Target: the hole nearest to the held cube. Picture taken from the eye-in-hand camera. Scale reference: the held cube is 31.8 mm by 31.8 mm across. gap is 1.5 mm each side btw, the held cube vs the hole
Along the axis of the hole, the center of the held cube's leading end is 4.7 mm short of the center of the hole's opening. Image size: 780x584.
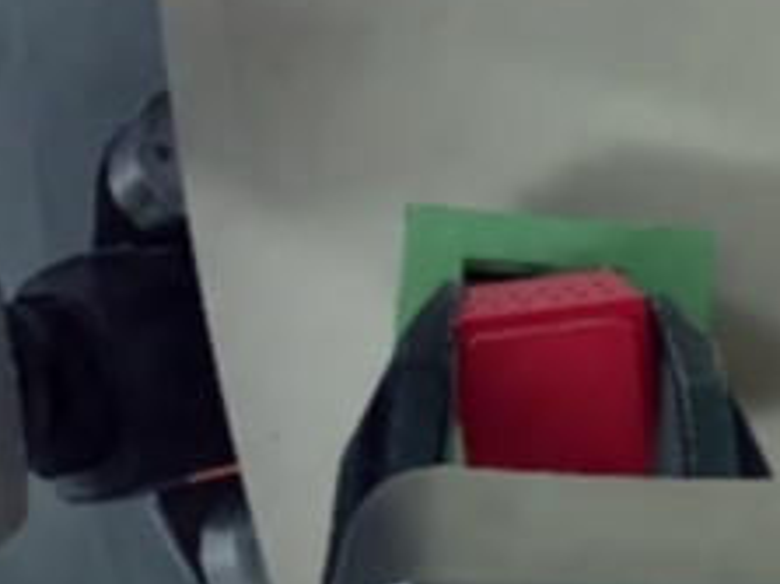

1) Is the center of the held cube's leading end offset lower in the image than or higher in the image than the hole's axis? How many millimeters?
Lower, 2 mm

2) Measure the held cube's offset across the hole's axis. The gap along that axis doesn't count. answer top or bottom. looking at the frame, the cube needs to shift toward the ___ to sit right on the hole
top

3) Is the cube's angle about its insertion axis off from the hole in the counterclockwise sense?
Yes.

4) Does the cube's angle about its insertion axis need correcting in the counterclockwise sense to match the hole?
No.

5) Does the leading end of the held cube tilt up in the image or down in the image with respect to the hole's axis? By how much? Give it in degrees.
Up, 12.4°

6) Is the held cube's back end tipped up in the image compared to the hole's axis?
No

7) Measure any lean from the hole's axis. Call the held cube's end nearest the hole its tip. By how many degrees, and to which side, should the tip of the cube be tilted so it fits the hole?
3.7° to the left

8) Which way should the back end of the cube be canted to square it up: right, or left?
It should be canted right.

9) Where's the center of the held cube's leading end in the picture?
[544, 355]

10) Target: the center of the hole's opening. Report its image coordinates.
[540, 346]

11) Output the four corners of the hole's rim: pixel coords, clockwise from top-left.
[463, 256], [626, 269], [616, 433], [449, 422]

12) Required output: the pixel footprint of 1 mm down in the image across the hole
4.8

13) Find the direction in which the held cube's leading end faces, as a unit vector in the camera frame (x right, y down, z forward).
[-0.04, 0.02, 1.00]

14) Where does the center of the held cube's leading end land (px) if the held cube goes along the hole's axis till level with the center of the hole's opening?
[542, 355]

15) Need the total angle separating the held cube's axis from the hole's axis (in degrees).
12.9°
